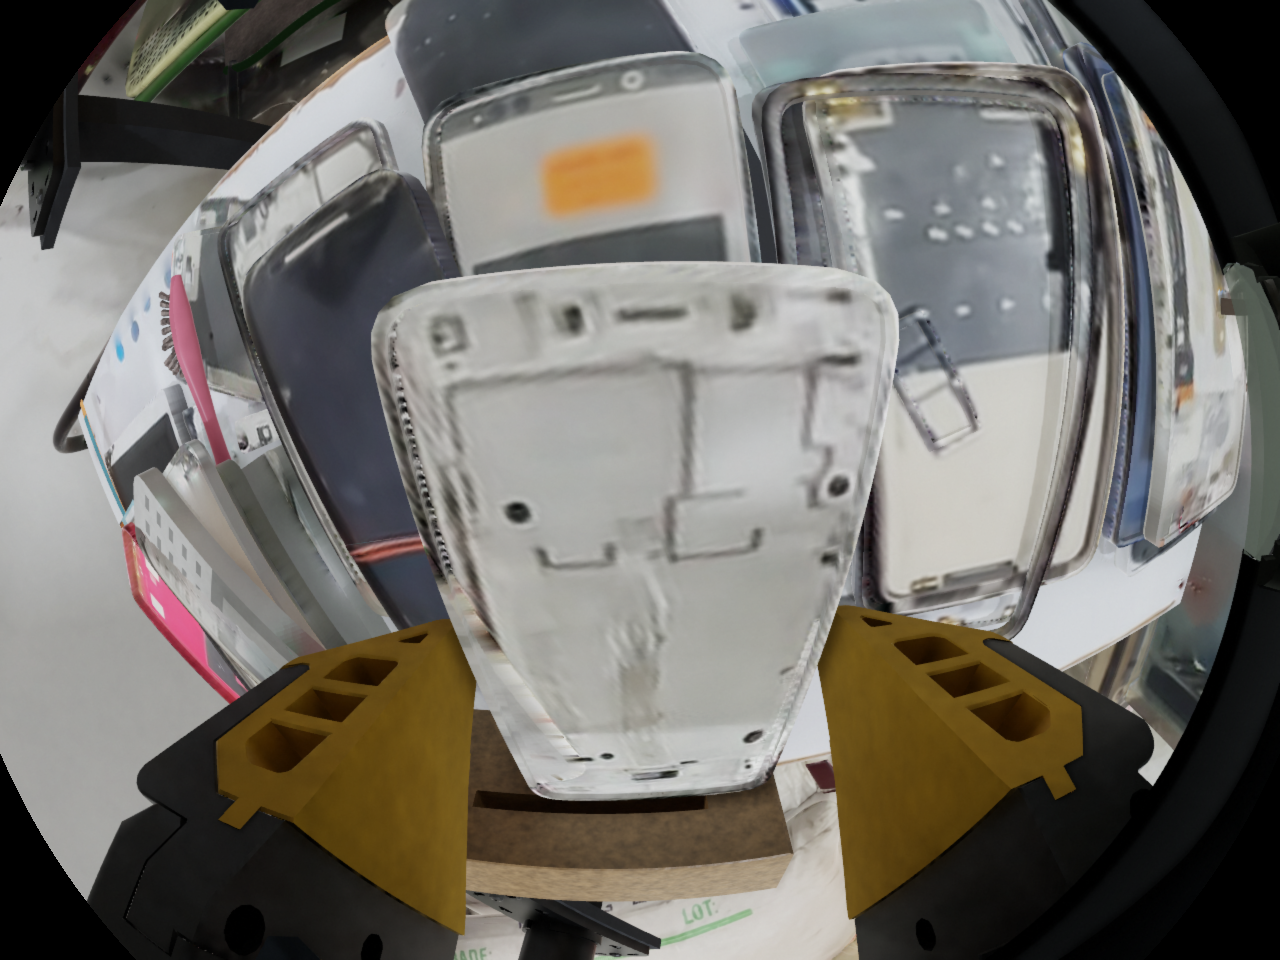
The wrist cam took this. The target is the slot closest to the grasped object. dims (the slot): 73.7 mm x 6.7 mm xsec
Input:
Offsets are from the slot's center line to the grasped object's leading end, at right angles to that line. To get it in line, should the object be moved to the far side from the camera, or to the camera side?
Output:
To the camera side, 1 mm.
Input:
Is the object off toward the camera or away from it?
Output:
away
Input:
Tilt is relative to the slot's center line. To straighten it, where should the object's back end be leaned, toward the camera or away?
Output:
It should be leaned away from the camera.
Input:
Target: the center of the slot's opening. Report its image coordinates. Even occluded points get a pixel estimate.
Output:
x=587, y=805
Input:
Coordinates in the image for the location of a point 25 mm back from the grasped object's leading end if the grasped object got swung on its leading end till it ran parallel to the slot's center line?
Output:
x=648, y=747
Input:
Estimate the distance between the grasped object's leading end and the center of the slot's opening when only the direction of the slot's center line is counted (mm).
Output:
1
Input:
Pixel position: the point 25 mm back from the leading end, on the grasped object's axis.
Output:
x=650, y=758
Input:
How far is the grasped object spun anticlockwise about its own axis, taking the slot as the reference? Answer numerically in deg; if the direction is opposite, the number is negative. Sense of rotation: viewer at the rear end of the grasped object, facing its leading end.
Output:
0.7
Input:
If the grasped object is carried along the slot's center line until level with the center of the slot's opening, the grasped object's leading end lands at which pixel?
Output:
x=651, y=793
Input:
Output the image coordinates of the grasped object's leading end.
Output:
x=651, y=792
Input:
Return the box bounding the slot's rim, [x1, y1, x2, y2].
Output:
[472, 790, 708, 808]
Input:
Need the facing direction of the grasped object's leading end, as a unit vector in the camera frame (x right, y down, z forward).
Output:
[0.03, 0.86, 0.51]
